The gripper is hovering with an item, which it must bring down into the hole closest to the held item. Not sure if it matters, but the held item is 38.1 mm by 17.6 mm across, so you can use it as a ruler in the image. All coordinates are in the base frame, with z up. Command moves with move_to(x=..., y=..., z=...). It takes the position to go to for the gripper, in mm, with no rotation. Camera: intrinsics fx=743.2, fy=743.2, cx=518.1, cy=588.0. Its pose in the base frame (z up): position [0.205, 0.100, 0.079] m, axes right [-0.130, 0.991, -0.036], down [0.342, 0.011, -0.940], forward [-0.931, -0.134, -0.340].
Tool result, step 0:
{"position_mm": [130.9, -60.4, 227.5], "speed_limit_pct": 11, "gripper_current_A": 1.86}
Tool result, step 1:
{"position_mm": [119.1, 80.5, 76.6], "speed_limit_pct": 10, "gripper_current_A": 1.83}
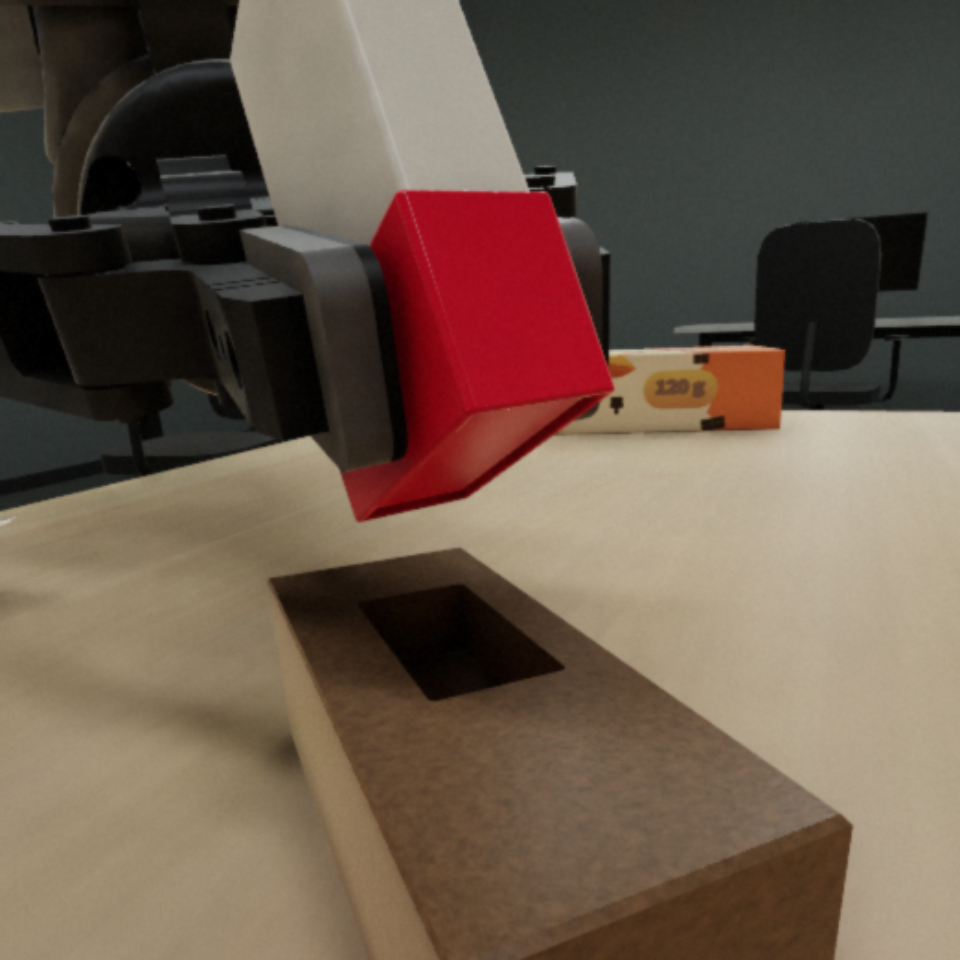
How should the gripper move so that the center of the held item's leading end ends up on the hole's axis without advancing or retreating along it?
move_to(x=103.1, y=72.6, z=76.6)

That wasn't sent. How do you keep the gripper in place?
move_to(x=119.1, y=80.5, z=76.6)

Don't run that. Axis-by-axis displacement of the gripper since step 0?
[-11.8, 140.9, -150.9]
